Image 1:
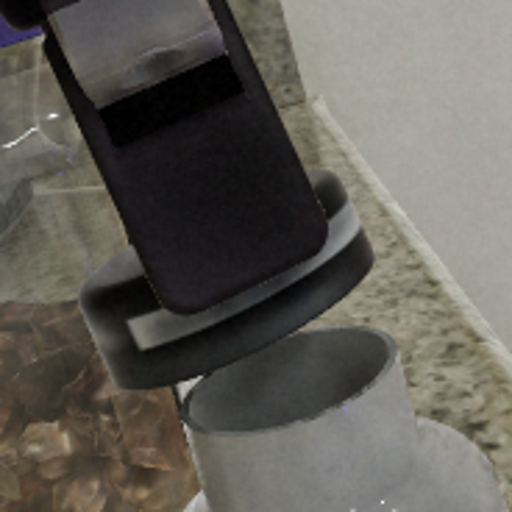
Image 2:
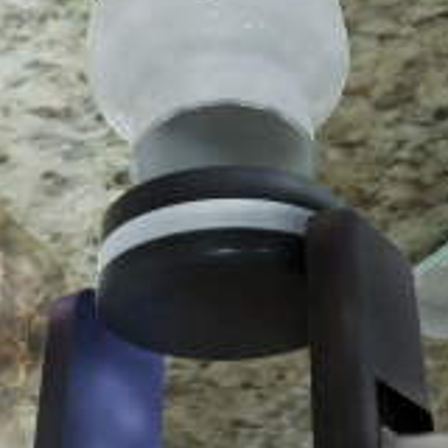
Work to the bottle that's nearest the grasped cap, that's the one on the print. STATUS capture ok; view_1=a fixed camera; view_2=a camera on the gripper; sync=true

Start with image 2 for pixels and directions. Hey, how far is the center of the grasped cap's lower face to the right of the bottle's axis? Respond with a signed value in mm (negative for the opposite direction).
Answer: -0.3
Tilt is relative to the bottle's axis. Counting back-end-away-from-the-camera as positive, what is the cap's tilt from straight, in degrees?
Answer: 10 degrees
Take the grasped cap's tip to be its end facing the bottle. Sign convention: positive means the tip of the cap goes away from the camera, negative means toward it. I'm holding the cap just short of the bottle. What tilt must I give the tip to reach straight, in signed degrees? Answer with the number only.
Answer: 10
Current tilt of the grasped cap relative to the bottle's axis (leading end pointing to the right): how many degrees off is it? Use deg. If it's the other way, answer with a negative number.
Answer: 1
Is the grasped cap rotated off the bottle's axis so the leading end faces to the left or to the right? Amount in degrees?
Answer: Right, 1°
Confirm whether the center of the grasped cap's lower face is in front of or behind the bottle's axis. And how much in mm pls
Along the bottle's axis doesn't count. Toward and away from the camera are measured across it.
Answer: Behind, 4.1 mm
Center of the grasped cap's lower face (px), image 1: (247, 316)
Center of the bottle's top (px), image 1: (289, 376)
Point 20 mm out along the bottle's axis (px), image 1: (252, 243)
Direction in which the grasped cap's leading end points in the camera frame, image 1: [0.40, 0.91, 0.04]
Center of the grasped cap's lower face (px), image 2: (224, 228)
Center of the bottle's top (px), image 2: (223, 166)
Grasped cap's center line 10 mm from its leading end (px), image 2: (227, 289)
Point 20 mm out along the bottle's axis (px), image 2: (229, 271)
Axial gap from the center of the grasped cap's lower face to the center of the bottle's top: 9.5 mm
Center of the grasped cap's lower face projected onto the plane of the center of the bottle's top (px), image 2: (222, 182)
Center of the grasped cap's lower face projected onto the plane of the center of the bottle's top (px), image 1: (264, 377)
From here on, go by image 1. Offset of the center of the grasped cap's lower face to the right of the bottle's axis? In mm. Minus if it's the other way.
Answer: -3.4
